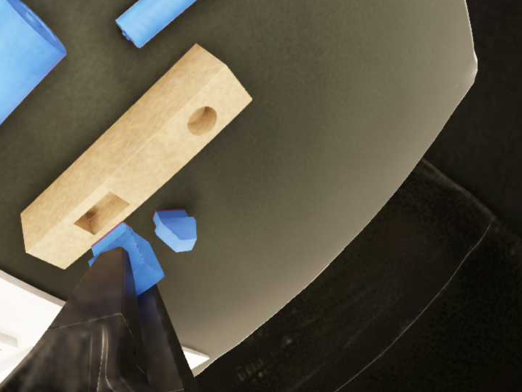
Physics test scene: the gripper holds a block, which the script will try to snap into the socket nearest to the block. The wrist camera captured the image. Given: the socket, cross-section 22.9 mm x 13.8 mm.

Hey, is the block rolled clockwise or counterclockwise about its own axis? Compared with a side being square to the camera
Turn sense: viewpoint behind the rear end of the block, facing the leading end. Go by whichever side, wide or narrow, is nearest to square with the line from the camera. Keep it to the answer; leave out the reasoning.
counterclockwise
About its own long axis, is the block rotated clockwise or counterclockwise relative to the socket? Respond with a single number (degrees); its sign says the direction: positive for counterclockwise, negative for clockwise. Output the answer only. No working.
-3
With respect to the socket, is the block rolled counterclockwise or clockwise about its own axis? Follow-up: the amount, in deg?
clockwise, 3 degrees
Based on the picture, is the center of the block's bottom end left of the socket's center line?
no
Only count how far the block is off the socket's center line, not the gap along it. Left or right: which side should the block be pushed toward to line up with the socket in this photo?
left
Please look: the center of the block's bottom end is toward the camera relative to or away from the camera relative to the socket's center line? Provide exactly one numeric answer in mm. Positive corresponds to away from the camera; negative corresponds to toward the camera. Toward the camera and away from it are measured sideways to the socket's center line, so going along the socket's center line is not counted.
-2.0
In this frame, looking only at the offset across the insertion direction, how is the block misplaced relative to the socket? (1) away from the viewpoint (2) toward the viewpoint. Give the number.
2
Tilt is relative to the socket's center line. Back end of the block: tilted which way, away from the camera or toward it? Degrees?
Toward the camera, 5°
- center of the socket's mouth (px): [101, 214]
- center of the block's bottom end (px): [112, 238]
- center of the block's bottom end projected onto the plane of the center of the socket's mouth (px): [102, 210]
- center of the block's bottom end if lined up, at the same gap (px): [112, 241]
